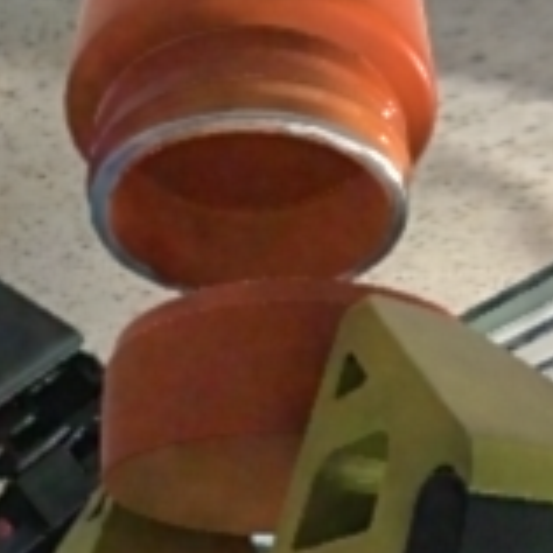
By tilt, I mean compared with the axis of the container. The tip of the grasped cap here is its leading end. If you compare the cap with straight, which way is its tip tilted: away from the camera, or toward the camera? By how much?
Toward the camera, 2.6 degrees

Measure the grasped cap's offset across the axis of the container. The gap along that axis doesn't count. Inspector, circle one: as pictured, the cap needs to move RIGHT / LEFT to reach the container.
Left

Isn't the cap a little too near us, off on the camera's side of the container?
No
